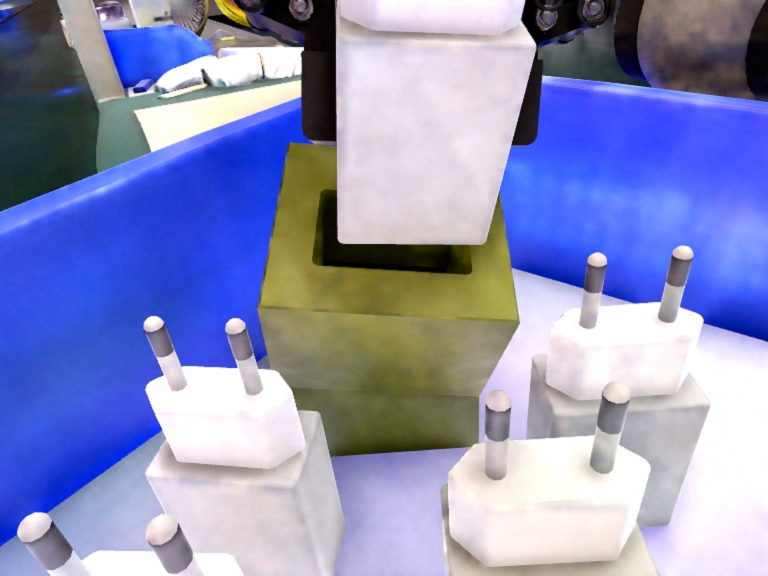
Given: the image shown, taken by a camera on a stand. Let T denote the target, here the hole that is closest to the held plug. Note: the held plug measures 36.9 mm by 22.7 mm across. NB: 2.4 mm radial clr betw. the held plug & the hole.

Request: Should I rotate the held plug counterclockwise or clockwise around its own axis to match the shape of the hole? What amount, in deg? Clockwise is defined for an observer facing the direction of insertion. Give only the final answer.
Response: Clockwise, 4 degrees
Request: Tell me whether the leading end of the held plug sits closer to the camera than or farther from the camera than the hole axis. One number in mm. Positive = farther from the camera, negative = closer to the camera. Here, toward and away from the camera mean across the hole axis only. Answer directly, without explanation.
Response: -0.5
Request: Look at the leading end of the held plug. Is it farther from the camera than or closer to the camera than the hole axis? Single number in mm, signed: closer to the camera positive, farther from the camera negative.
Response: 0.5
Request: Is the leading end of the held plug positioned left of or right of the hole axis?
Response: Right
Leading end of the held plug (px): (408, 216)
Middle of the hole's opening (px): (393, 229)
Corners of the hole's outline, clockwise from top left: (320, 188), (465, 198), (472, 275), (311, 265)
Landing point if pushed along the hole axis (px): (406, 233)
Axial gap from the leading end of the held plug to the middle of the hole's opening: 6.5 mm
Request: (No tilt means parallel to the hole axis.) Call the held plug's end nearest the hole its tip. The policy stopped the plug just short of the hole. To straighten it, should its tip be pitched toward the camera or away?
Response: Its tip should be pitched away from the camera.
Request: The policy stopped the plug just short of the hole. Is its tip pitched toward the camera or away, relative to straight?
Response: Its tip is pitched toward the camera.
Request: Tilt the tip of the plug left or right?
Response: Left
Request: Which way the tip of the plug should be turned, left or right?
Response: It should be turned to the left.
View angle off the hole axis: 42 degrees
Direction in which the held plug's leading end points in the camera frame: [-0.06, 0.69, 0.72]
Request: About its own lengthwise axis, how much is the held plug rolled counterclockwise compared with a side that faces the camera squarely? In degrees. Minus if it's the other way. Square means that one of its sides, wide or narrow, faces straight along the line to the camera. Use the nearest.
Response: 9
